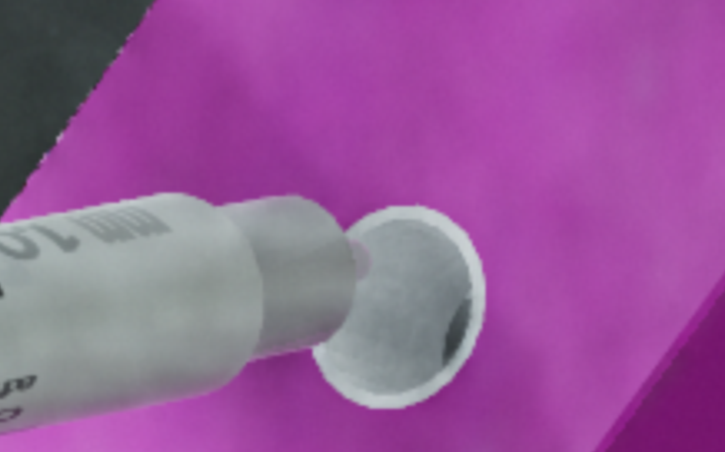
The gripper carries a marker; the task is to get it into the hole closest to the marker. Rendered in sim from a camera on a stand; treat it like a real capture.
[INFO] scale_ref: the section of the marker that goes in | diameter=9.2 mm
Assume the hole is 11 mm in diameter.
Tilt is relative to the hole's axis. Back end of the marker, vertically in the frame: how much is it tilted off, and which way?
18.2°, down
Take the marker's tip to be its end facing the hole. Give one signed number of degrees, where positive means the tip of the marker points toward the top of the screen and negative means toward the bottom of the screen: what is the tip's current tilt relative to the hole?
18.2
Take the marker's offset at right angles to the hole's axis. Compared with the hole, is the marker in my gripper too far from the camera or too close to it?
It's too close to the camera.
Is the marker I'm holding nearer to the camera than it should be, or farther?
It's nearer than it should be.
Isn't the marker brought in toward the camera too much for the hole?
Yes
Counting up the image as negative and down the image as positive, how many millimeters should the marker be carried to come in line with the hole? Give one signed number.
+2.0 mm
